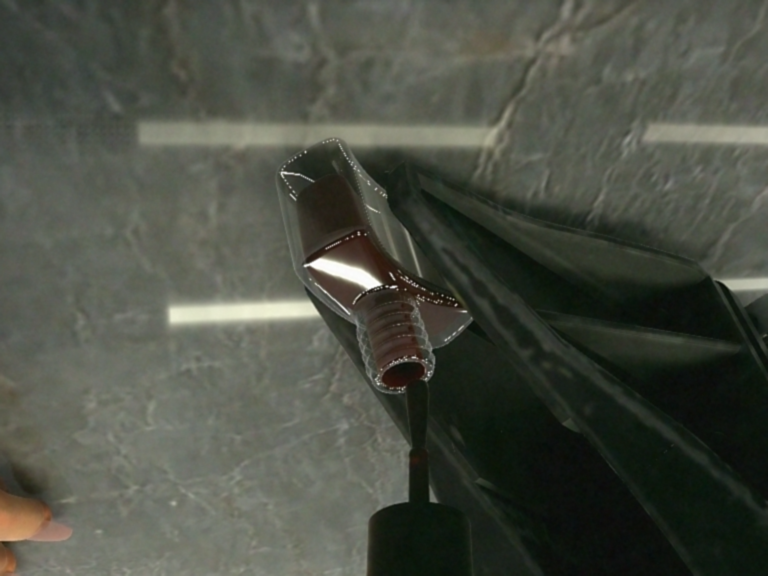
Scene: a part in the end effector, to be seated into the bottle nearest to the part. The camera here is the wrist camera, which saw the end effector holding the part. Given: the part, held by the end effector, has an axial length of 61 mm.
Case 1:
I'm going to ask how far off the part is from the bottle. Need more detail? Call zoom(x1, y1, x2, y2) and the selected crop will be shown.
zoom(330, 290, 570, 530)
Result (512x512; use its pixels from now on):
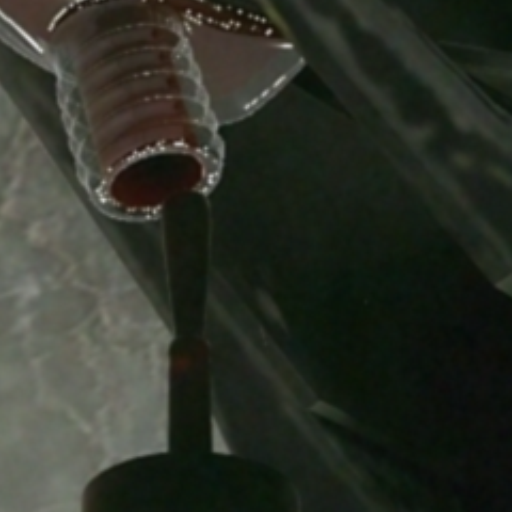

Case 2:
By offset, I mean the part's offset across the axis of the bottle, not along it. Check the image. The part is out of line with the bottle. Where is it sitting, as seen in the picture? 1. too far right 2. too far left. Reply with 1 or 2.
1

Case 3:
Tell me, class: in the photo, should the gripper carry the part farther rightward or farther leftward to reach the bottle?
It should carry it farther leftward.

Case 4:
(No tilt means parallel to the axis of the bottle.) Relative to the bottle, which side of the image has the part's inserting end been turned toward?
Right

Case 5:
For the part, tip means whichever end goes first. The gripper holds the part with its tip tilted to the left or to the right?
The tip is tilted to the right.

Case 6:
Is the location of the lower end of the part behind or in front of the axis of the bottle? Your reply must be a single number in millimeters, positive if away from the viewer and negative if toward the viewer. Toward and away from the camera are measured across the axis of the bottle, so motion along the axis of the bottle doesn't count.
-0.1

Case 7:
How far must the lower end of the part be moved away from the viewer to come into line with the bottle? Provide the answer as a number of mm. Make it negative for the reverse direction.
+0.1

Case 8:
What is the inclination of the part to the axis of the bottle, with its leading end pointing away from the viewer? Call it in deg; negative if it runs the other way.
+3

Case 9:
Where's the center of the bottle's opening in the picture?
[156, 181]

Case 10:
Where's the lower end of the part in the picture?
[186, 198]

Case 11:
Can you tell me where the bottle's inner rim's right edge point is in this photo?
[202, 169]

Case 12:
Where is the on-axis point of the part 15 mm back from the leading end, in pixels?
[187, 370]

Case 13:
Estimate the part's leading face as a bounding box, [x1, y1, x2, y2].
[161, 184, 210, 211]

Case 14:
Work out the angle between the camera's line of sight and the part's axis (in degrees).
56

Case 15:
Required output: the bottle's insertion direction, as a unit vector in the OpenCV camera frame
[-0.20, -0.76, 0.62]

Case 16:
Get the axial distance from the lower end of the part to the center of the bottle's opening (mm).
2.2

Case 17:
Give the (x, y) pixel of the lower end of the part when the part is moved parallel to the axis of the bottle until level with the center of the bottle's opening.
[179, 175]

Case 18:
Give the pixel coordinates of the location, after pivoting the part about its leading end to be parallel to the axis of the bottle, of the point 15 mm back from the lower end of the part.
[231, 368]
